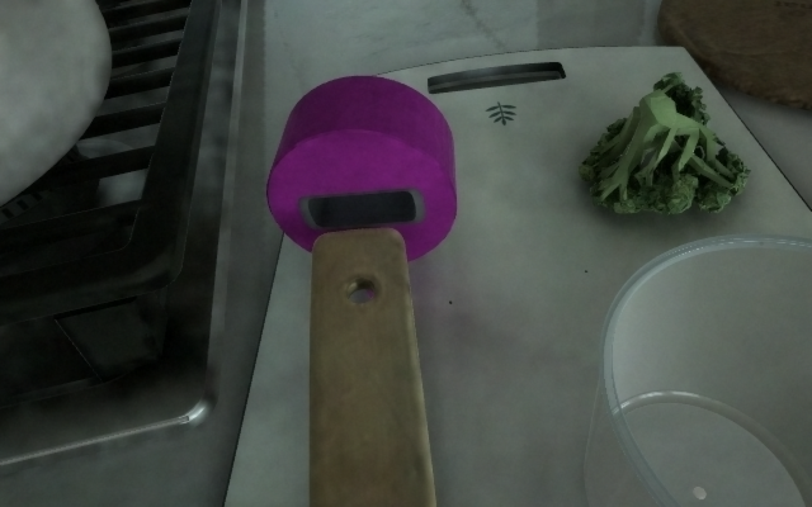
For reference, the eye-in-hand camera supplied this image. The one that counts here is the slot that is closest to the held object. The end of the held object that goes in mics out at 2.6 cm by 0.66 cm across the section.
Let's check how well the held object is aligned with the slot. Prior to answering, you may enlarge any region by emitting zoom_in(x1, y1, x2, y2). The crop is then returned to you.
zoom_in(80, 80, 500, 500)
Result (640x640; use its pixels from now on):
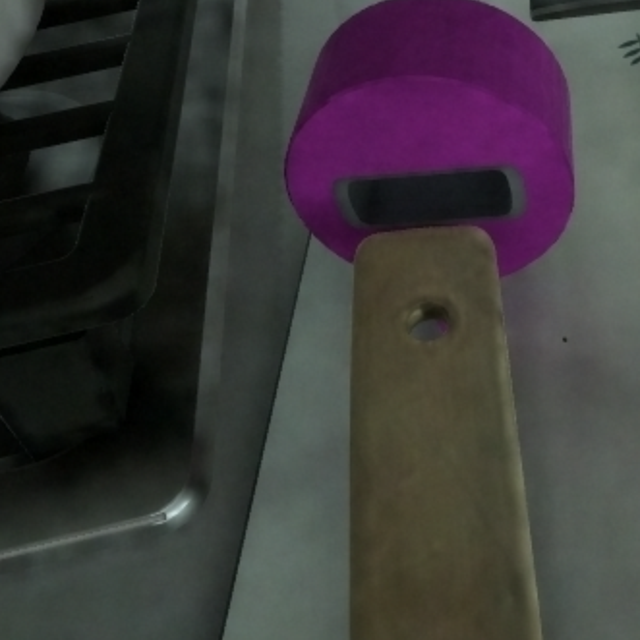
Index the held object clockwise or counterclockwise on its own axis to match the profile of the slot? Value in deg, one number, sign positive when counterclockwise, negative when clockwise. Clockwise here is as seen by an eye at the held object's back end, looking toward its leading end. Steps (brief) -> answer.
Across its leading end, its midline runs from (365, 238) to (482, 228)
Matched to the slot, that would run from (367, 242) to (482, 224)
So it's rolled about 7° clockwise
=> 7
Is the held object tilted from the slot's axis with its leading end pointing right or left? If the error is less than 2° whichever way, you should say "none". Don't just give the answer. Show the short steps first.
Leading end at (424, 233)
50 mm back along its center line: (438, 507)
If it were straight, that would be at (390, 493)
The difference has a component of 50.5 px right
At about 6.9 px/mm, that's 50.5 / 6.9 = 7.3 mm
Its back end leans asin(7.3 / 50) = 8° that way, so its leading end points left
=> Left
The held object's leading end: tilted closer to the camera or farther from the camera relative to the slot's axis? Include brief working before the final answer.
If it were straight, the held object would be seen about 48° from end-on
It's seen about 55° from end-on
Its back end leans 55 - 48 = 7° farther from the camera, so its leading end points closer to the camera
=> Closer
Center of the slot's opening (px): (430, 198)
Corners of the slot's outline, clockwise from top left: (342, 181), (507, 168), (515, 214), (359, 225)
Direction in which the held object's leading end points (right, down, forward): [-0.09, -0.84, 0.54]
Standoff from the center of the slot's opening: 9.2 mm
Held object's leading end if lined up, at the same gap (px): (425, 233)
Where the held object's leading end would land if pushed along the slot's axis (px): (429, 198)
